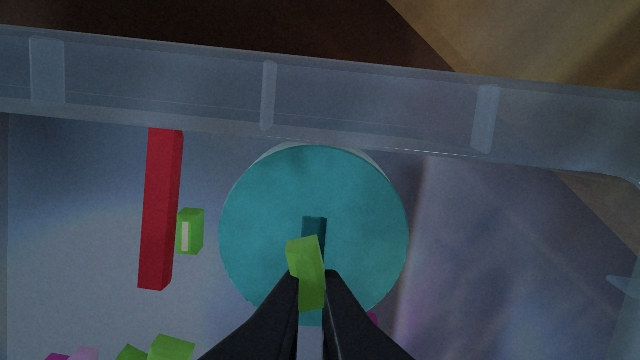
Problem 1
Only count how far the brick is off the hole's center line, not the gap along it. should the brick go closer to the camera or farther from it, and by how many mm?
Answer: farther from the camera, 5 mm
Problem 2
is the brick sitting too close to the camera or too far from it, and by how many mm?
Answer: too close to the camera, 5 mm
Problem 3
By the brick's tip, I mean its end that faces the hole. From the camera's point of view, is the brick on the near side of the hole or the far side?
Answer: The near side.
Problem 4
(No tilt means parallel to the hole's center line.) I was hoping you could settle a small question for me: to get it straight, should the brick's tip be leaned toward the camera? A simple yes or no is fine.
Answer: Yes
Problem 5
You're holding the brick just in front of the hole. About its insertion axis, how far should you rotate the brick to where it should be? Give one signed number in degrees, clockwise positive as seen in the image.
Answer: +17°
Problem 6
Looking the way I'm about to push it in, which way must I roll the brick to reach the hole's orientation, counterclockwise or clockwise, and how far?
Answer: Clockwise, 17°.
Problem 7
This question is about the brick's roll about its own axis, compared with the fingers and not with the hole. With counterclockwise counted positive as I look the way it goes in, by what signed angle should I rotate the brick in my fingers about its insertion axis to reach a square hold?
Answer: -15°
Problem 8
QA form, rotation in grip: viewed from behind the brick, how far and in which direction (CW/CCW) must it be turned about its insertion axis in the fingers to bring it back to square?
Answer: 15° CW
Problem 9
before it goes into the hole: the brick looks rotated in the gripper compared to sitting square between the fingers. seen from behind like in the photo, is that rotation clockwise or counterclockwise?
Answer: counterclockwise
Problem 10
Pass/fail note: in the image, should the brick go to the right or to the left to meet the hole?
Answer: To the right
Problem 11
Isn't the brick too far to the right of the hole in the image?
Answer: No
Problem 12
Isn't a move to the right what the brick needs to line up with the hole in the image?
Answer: Yes
